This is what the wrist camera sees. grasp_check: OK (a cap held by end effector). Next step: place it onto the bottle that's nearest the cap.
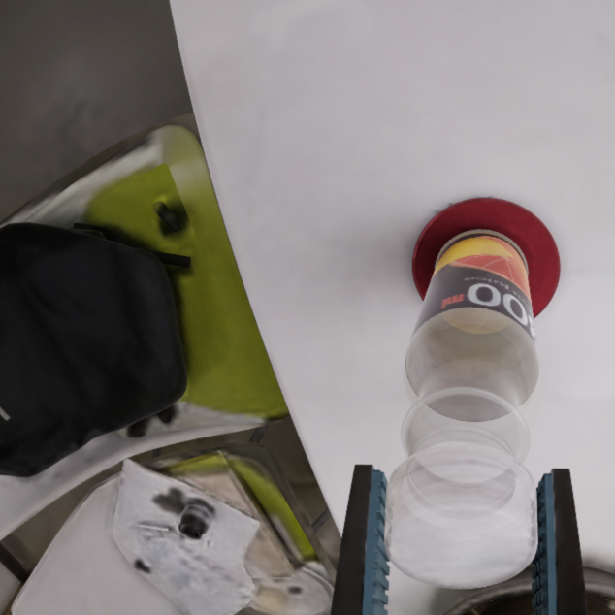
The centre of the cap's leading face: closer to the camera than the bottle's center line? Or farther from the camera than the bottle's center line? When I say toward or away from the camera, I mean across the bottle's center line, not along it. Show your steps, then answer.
Leading end at (461, 493), bottle at (461, 476)
Gap along the axis ≈ 8.8 mm
Pushed straight on, it lands at (463, 472)
Its miss has a component of 4.0 px closer to the camera
Scale that way ≈ 2.45 px/mm
Offset = 4.0 / 2.45 = 1.6 mm
=> closer
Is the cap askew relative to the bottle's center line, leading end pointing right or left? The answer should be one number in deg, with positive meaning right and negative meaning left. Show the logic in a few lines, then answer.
Leading end at (461, 493)
20 mm back along its center line: (461, 553)
If it were straight, that would be at (455, 549)
The difference has a component of 5.7 px right
At about 3.9 px/mm, that's 5.7 / 3.9 = 1.5 mm
Its back end leans asin(1.5 / 20) = 4° that way, so its leading end points left
=> -4
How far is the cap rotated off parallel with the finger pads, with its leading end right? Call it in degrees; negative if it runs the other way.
-1
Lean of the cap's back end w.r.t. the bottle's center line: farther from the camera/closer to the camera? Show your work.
If it were straight, the cap would be seen about 46° from end-on
It's seen about 50° from end-on
Its back end leans 50 - 46 = 4° farther from the camera, so its leading end points closer to the camera
=> farther
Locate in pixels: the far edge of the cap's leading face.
(456, 536)
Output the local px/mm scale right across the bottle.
3.4
